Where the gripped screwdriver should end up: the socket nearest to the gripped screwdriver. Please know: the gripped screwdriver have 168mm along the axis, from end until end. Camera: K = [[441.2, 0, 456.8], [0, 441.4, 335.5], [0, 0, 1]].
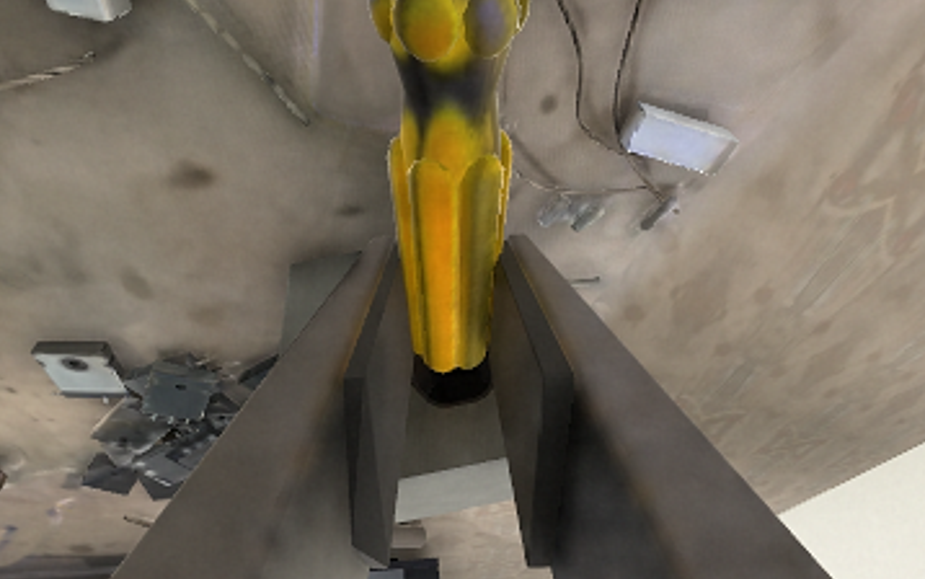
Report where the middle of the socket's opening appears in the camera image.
(454, 366)
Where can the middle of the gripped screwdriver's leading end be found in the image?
(451, 346)
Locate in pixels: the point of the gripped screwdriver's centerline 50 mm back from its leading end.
(450, 131)
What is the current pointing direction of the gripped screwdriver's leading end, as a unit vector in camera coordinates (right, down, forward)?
[-0.01, 0.63, 0.77]
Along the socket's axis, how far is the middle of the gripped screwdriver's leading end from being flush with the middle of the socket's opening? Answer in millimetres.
5.8 mm
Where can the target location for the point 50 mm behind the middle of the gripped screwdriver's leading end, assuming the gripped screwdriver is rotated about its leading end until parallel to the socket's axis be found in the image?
(410, 132)
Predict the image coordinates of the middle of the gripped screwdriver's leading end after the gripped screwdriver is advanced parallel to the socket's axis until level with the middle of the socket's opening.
(453, 361)
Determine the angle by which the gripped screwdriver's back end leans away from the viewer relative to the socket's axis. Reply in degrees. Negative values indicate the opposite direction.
-1.5
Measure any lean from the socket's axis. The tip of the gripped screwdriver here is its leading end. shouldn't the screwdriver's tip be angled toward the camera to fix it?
yes
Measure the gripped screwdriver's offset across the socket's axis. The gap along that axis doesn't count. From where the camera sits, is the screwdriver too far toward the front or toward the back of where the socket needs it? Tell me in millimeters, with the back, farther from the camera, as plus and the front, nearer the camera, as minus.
+1.6 mm
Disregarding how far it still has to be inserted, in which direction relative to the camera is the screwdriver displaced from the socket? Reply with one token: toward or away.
away
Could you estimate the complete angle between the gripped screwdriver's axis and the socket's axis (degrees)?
6.5 degrees
